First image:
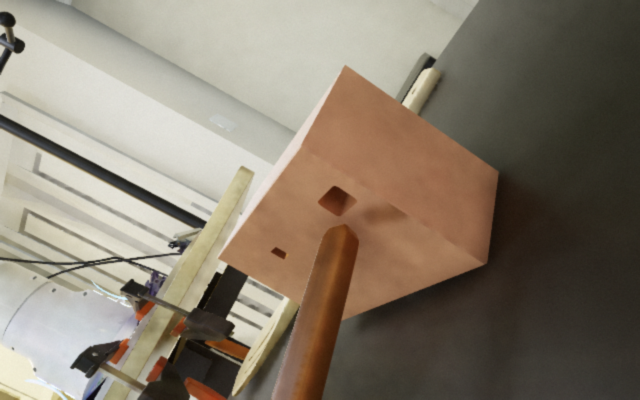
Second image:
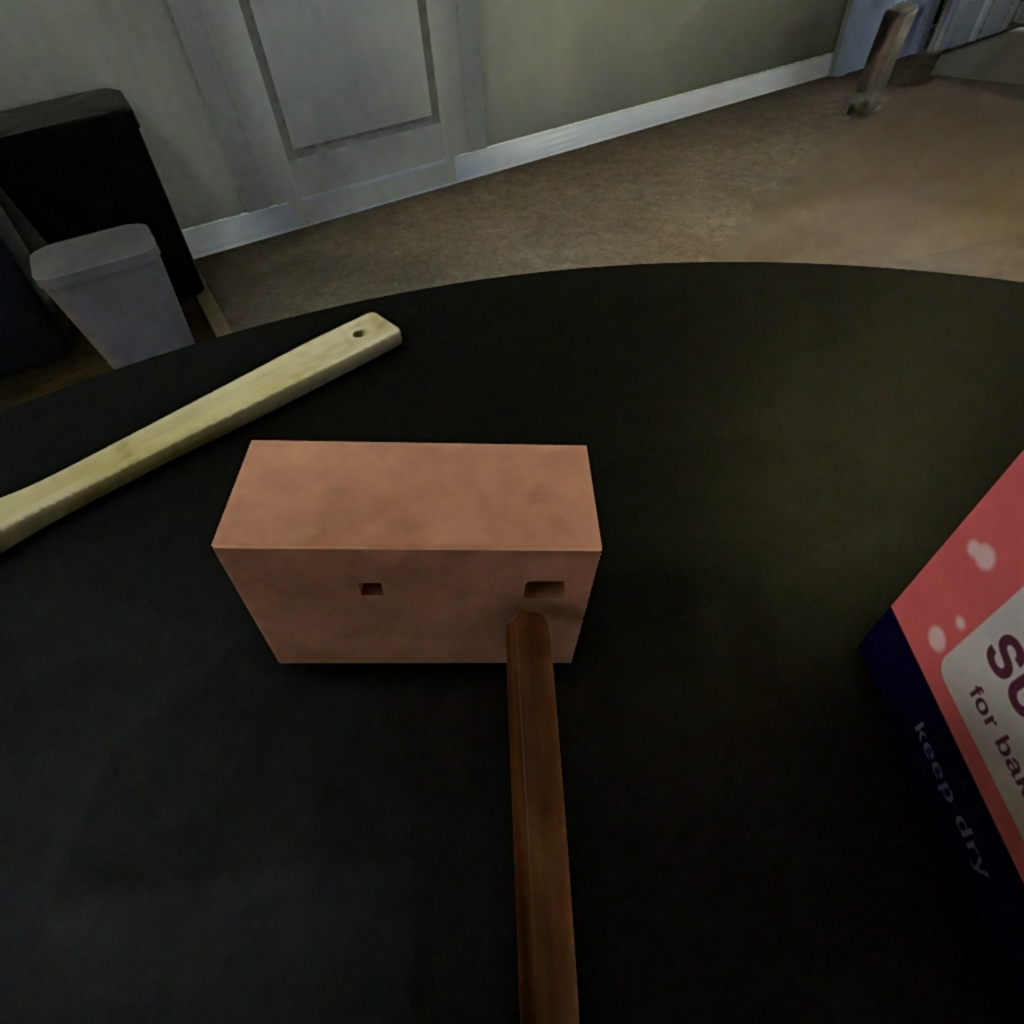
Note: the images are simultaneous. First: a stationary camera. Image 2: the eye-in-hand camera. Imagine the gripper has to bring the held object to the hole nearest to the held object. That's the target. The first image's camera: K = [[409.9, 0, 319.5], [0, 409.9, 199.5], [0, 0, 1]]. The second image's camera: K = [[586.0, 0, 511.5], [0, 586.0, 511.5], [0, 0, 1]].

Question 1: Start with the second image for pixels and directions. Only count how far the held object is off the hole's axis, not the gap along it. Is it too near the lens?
No
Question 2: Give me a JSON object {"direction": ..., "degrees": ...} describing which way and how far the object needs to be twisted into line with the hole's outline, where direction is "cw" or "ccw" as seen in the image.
{"direction": "ccw", "degrees": 22}
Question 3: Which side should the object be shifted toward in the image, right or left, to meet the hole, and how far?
Right, 5.6 mm
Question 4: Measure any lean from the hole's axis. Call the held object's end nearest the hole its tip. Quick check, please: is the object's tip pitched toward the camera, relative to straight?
Yes
